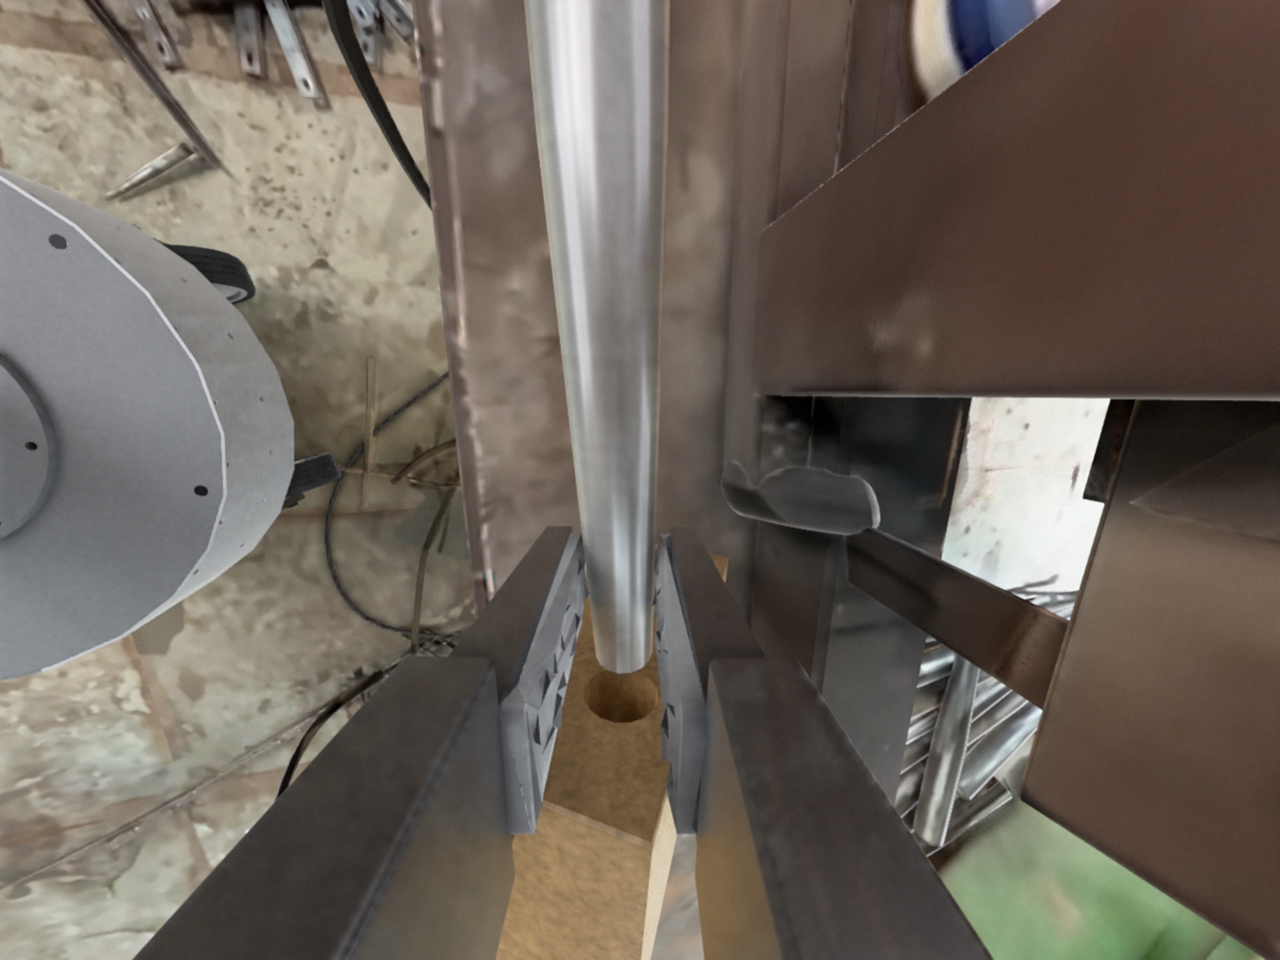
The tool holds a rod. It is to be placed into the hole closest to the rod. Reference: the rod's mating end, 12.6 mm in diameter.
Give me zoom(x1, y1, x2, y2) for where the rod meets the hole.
zoom(340, 400, 800, 860)
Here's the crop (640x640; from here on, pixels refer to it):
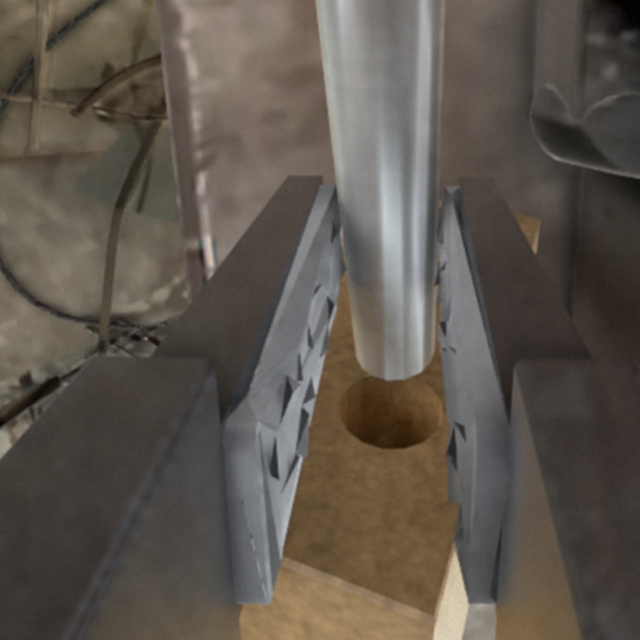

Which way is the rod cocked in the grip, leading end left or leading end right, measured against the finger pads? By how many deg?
Right, 2 degrees

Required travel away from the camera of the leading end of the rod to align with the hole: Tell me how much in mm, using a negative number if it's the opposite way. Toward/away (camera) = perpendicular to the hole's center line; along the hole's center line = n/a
0.5

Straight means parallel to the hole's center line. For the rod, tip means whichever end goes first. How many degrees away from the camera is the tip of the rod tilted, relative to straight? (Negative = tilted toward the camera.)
11°

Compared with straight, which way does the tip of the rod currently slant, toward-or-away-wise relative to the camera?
Away from the camera

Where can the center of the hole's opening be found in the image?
(391, 407)

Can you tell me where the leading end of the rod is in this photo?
(395, 355)

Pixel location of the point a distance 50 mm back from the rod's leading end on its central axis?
(381, 9)

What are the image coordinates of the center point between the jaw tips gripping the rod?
(390, 236)

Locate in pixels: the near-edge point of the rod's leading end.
(393, 388)

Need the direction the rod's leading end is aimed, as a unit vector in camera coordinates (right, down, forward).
[0.02, 0.92, 0.40]

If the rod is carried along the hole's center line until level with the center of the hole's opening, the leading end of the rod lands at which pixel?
(391, 410)

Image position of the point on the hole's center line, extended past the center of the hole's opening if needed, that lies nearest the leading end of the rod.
(395, 353)
